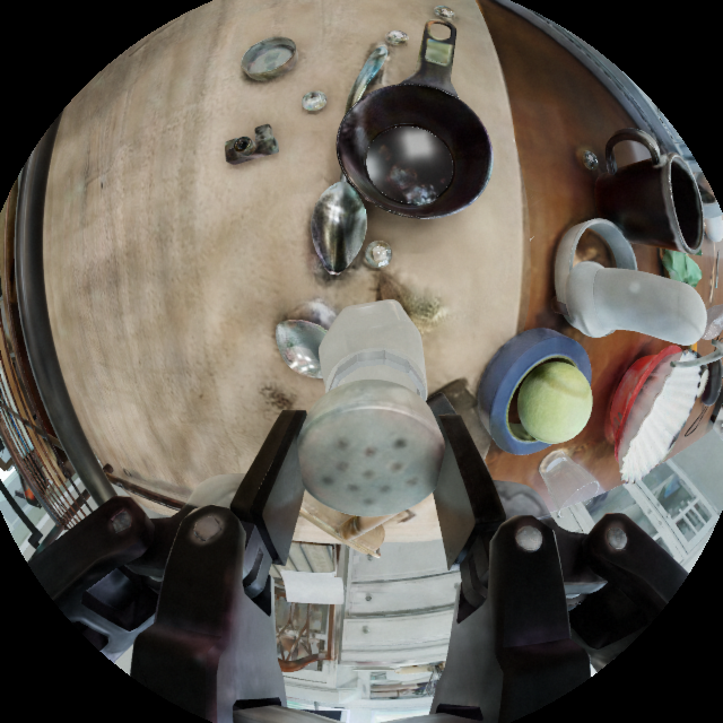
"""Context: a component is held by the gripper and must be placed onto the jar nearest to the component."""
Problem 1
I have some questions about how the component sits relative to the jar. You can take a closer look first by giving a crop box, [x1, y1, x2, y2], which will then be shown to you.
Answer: [280, 300, 490, 510]
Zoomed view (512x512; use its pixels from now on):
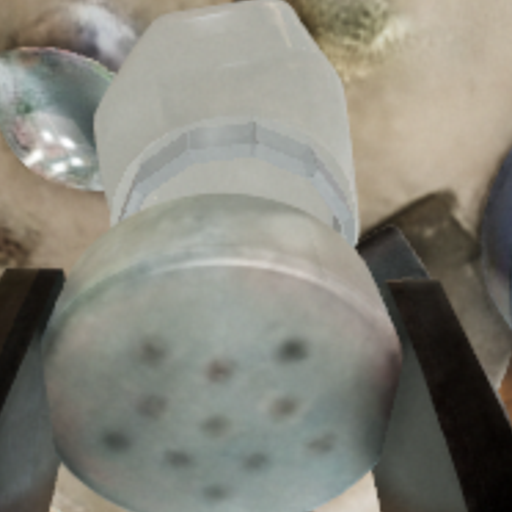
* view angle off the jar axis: 31°
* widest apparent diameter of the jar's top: 242 px
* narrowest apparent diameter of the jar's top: 210 px
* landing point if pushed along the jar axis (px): (219, 276)
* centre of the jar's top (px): (235, 259)
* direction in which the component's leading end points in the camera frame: [0.03, -0.31, 0.95]
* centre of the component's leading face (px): (218, 337)
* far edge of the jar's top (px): (235, 356)
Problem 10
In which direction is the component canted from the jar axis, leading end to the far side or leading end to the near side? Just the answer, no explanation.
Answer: far side
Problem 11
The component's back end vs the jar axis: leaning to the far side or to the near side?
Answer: near side
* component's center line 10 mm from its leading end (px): (218, 386)
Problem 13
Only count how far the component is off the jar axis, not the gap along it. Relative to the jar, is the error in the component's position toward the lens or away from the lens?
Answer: Away from the lens
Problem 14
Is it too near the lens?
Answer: No
